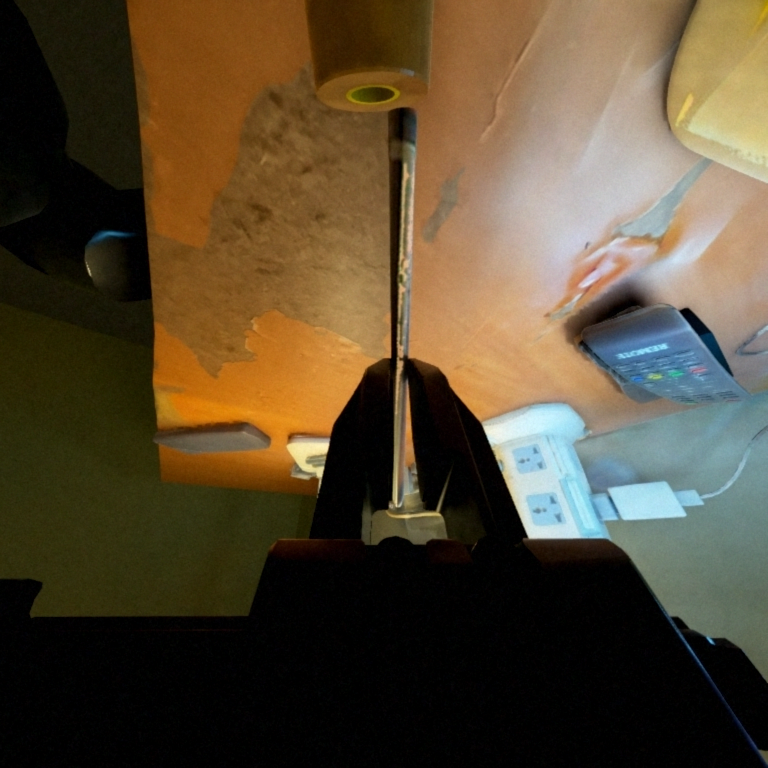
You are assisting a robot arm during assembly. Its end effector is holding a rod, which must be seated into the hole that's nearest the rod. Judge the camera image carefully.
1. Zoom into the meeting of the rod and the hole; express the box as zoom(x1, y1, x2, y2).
zoom(330, 0, 630, 300)
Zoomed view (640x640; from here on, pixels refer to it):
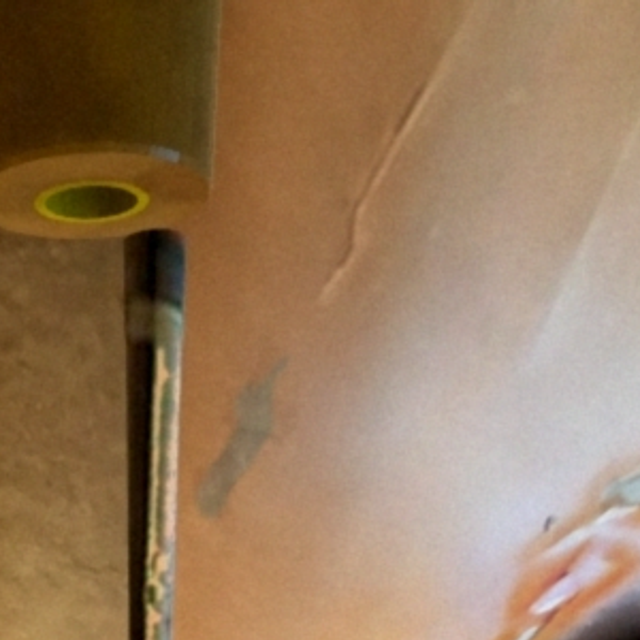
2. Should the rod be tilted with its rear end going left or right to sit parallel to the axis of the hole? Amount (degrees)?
right, 1 degree
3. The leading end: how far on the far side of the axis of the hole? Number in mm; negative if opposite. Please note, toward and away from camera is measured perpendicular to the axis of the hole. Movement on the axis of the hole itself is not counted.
-7
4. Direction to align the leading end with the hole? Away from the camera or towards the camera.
away
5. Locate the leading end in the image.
(154, 240)
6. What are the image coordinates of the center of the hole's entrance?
(91, 203)
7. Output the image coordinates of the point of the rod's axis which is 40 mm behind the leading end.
(150, 612)
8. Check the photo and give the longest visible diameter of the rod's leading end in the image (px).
64 px
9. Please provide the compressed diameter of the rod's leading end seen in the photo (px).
22 px
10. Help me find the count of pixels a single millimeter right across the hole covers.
8.4
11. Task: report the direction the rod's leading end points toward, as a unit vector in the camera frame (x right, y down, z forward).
[-0.03, -0.82, -0.56]
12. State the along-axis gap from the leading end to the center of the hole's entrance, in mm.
5 mm
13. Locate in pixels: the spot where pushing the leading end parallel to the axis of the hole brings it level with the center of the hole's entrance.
(155, 175)
